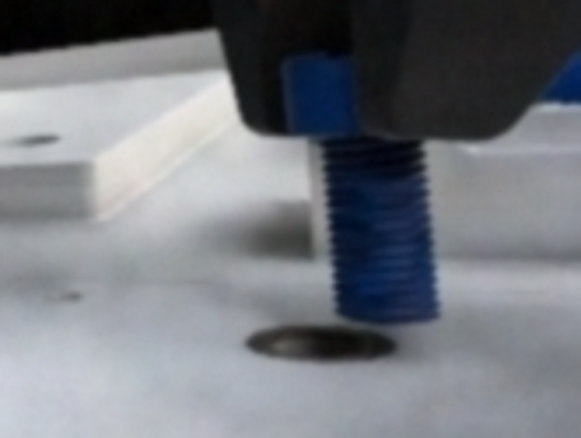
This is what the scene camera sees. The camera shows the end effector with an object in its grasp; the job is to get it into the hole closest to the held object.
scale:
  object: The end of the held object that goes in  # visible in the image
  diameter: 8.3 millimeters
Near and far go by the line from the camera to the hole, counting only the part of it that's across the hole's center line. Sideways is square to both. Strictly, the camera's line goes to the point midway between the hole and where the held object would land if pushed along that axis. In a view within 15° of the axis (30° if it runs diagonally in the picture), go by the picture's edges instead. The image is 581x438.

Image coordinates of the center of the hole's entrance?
[318, 343]

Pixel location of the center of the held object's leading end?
[386, 315]

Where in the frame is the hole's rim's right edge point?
[373, 345]

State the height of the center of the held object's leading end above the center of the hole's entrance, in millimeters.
3.9

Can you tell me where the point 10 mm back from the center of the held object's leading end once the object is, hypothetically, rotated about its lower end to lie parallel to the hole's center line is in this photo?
[383, 224]

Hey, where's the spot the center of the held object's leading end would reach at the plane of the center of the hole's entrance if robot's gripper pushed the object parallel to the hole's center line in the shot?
[387, 349]

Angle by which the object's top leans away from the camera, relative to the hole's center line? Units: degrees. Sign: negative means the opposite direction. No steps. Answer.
2

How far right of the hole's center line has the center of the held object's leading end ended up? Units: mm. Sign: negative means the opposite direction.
5.5

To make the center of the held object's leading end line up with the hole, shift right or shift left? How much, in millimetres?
5.5 mm left

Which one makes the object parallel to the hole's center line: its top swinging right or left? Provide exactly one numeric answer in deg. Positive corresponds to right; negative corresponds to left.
2

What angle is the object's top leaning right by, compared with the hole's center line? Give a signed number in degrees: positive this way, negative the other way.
-2
